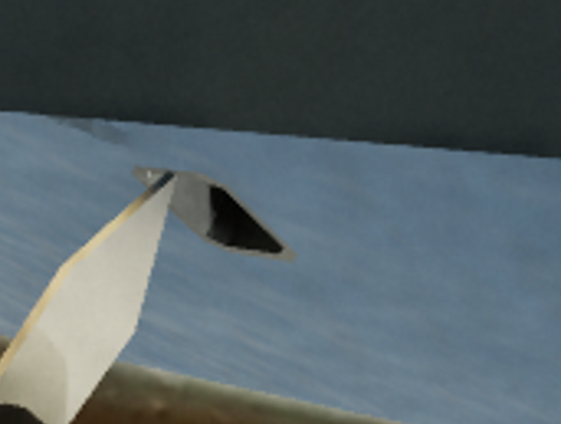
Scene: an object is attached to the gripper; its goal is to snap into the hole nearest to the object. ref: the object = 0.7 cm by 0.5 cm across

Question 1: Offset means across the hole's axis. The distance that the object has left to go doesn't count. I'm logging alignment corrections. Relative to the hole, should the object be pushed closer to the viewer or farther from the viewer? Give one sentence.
It should be pushed farther from the viewer.
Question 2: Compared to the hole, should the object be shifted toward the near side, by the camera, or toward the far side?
Toward the far side, 5.7 mm.
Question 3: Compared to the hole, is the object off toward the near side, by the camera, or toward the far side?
Toward the near side, 5.7 mm.
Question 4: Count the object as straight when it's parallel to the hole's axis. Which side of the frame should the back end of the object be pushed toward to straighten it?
Right
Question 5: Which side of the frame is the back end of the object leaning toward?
Left
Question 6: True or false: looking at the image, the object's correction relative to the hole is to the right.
True
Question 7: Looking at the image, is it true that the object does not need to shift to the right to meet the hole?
No
